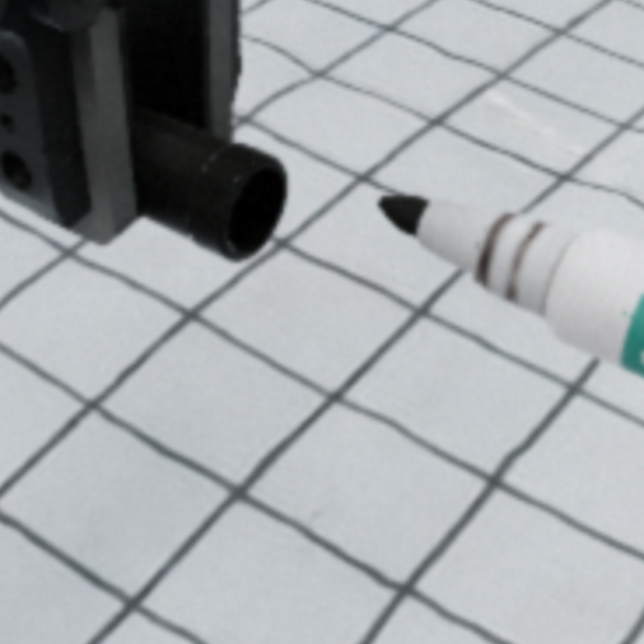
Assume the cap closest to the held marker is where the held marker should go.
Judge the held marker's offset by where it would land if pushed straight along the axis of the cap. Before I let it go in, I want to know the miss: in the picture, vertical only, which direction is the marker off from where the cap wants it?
Up
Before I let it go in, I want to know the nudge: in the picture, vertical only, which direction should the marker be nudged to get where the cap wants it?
Down
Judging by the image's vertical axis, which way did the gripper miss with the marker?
Up
